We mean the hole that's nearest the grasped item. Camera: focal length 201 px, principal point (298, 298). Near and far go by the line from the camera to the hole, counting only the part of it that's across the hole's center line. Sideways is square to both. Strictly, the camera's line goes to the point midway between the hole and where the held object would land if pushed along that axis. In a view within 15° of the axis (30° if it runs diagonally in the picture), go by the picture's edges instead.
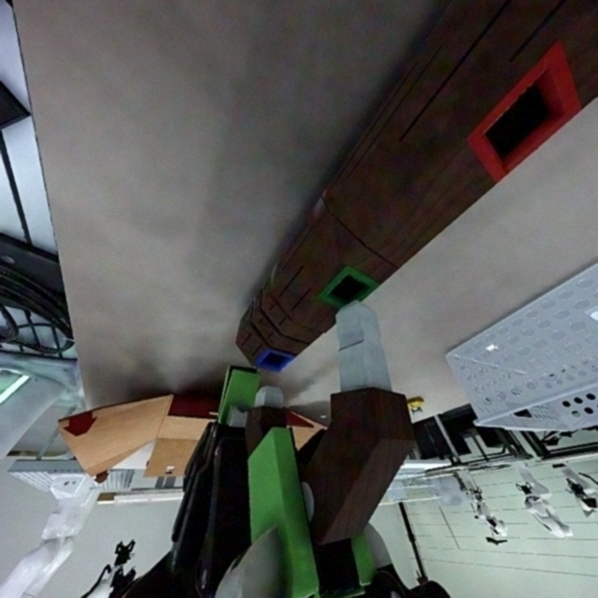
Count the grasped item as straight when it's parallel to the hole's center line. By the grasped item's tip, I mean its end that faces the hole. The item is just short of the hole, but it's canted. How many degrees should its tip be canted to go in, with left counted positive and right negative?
+11°
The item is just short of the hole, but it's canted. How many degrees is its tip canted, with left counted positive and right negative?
-11°
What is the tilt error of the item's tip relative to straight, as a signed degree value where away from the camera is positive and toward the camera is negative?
-8°
